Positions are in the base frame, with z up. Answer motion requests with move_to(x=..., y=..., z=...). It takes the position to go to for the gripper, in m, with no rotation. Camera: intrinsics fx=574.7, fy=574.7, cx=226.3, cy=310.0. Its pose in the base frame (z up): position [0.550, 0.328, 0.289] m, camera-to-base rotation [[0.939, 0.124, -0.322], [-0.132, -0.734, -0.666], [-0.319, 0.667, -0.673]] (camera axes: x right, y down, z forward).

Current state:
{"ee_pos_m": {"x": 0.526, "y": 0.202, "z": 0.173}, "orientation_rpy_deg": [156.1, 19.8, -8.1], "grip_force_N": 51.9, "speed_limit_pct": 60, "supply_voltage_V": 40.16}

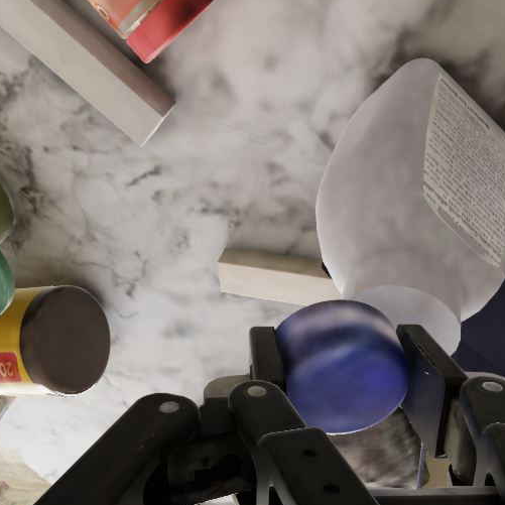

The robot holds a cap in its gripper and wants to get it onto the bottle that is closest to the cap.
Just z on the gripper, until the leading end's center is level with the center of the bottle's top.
move_to(x=0.526, y=0.202, z=0.162)
